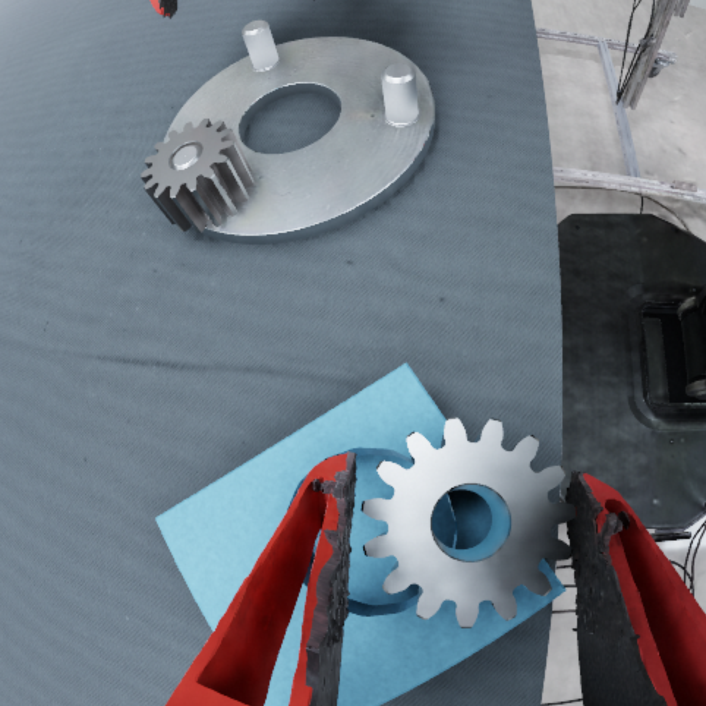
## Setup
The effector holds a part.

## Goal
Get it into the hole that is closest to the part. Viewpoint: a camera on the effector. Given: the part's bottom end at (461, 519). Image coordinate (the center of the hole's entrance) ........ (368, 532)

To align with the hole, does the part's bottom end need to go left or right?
left

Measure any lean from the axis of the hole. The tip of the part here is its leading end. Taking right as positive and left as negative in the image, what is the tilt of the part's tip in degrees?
-2°

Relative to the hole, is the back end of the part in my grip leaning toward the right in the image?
Yes

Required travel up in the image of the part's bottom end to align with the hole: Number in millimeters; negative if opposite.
-3.5

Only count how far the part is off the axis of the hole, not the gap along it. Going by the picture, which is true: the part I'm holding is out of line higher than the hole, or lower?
higher

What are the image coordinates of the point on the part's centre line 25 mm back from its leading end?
(470, 522)

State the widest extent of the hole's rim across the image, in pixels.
173 px

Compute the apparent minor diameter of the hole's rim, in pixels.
166 px

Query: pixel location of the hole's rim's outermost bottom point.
(368, 616)

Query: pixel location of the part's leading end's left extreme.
(374, 519)

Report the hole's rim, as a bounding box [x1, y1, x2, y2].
[285, 447, 456, 615]

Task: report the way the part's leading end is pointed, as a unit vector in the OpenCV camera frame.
[0.01, 0.37, 0.93]

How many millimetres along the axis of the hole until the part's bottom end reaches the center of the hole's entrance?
Hard to tell when looking along the axis: roughly 0 to 9 mm. A side view would settle it.

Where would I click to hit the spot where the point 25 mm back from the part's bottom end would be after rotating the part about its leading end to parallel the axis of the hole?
(467, 521)

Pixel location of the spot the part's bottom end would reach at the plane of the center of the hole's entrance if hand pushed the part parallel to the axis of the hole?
(460, 519)
